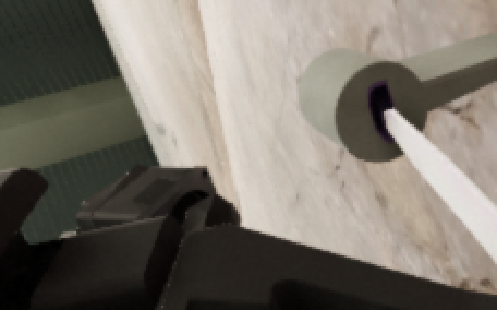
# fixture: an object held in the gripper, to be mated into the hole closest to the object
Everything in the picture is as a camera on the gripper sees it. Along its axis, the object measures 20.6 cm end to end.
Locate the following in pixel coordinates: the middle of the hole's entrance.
(384, 113)
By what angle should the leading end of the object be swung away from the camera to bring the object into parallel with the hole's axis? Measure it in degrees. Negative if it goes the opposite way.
-3
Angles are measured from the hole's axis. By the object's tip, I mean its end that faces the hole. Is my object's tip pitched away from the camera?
Yes.
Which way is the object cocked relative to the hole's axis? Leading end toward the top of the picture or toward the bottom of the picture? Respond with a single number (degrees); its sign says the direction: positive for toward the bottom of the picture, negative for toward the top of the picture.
-10
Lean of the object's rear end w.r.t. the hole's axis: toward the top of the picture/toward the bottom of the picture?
Down
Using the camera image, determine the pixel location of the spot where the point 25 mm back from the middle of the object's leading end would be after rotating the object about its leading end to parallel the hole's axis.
(423, 137)
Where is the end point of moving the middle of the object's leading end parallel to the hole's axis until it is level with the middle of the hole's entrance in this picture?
(383, 117)
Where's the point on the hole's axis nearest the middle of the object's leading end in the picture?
(388, 115)
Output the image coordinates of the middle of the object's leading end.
(387, 119)
